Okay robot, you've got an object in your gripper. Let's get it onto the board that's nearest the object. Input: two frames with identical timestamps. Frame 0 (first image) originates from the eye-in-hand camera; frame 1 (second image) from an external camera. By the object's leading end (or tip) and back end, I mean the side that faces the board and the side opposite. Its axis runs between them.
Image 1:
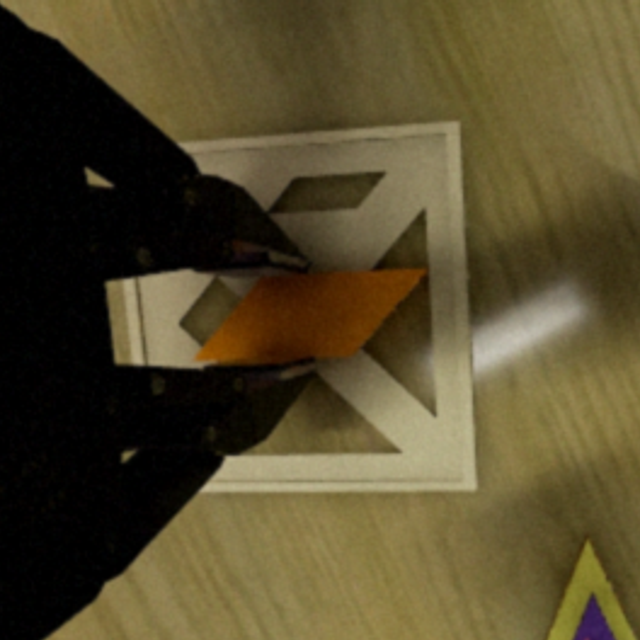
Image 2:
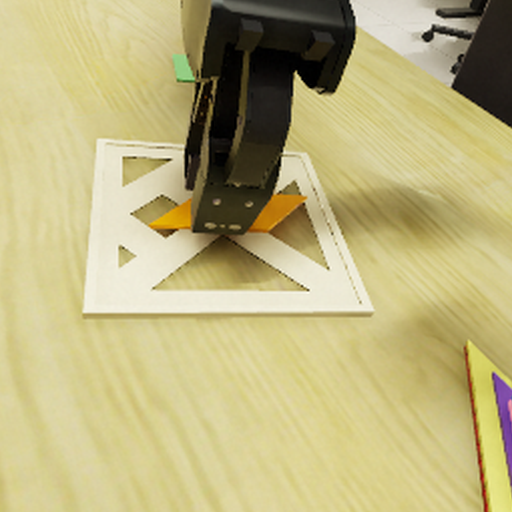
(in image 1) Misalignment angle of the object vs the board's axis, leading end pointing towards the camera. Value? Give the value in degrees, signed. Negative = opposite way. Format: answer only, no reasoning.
-0.4

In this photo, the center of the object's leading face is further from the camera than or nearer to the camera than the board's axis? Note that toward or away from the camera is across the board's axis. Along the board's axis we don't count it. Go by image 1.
Nearer

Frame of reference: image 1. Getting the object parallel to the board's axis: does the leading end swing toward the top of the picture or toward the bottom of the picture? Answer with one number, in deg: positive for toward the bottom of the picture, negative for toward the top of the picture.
0.4
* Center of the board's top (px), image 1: (294,319)
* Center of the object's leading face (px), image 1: (309,315)
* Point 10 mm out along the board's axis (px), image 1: (278,319)
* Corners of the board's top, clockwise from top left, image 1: (124,158), (447,133), (465,480), (160,482)
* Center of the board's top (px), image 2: (219,217)
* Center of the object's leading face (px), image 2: (233,212)
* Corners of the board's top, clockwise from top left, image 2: (104,144), (300,157), (362,308), (94,308)
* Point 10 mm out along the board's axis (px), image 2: (222,202)
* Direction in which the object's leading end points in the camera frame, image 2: [-0.19, 0.78, 0.59]
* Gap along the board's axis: 0.003 m
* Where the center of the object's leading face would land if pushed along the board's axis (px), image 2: (232,216)
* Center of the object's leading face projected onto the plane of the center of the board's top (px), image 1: (313,315)

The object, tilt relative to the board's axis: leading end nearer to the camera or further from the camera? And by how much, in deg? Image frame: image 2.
0.3° further
